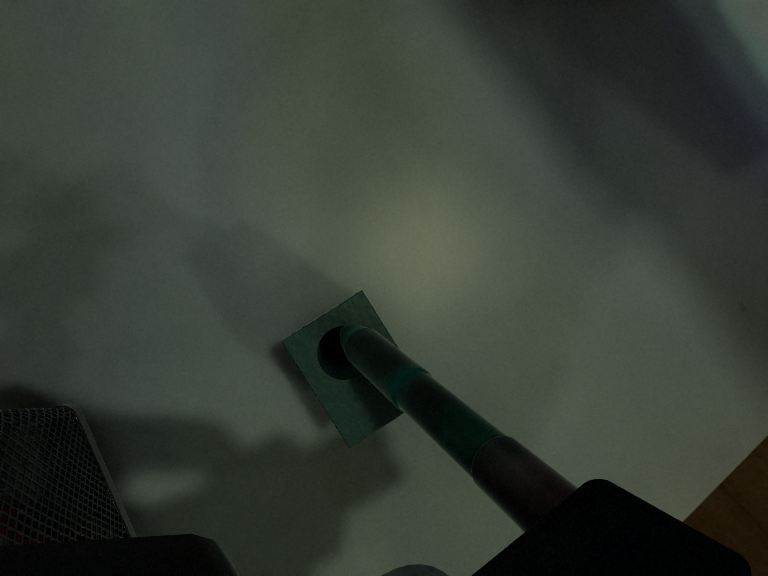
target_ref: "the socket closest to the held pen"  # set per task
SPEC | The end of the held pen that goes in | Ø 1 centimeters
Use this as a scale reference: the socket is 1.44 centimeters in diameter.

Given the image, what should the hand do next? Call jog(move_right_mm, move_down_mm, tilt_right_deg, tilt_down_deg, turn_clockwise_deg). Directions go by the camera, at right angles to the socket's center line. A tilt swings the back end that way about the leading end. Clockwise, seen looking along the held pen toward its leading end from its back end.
jog(-0.2, 6.0, -19, -15, 0)
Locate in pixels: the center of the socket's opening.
x=344, y=352
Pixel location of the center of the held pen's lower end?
x=345, y=330
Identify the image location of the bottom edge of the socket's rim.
x=344, y=379
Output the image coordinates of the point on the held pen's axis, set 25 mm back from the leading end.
x=381, y=362
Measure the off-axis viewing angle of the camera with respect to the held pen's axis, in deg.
27 deg
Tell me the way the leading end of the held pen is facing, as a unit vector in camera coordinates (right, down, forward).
[-0.40, -0.24, 0.89]
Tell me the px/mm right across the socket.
3.7
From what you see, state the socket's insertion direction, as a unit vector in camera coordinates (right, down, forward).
[-0.08, 0.03, 1.00]
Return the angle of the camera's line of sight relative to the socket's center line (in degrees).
4 deg
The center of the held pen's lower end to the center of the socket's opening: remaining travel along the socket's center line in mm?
Unclear when looking along the axis: probably 0 to 4 mm. A look from the side would settle it.
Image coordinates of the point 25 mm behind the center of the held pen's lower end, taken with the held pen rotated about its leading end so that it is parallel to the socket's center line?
x=347, y=335
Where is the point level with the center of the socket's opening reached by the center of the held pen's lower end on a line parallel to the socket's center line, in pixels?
x=345, y=330
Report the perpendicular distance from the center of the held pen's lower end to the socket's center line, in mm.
6.0 mm
